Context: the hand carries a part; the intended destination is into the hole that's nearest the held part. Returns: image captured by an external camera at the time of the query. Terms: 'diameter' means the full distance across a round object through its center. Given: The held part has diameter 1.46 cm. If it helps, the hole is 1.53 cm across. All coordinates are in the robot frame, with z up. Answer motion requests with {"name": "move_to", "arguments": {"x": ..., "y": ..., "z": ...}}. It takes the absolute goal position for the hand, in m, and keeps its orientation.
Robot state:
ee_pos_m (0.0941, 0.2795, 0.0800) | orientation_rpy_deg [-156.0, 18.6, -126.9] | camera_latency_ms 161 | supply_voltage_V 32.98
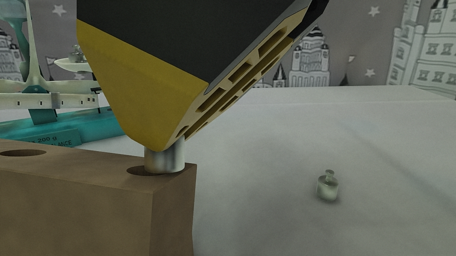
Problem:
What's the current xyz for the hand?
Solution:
(0.0941, 0.2795, 0.0800)
